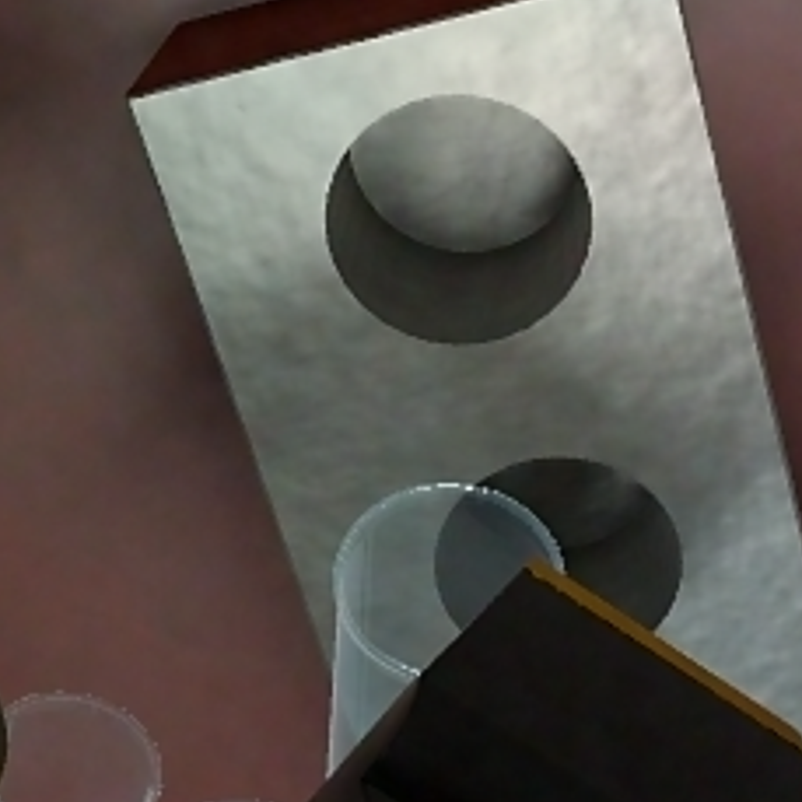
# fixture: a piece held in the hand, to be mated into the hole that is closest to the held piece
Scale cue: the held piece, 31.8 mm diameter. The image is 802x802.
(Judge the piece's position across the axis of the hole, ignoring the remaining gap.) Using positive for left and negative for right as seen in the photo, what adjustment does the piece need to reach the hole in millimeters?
-15 mm
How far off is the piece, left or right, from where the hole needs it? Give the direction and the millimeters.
15 mm left
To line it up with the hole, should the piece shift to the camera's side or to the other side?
the camera's side
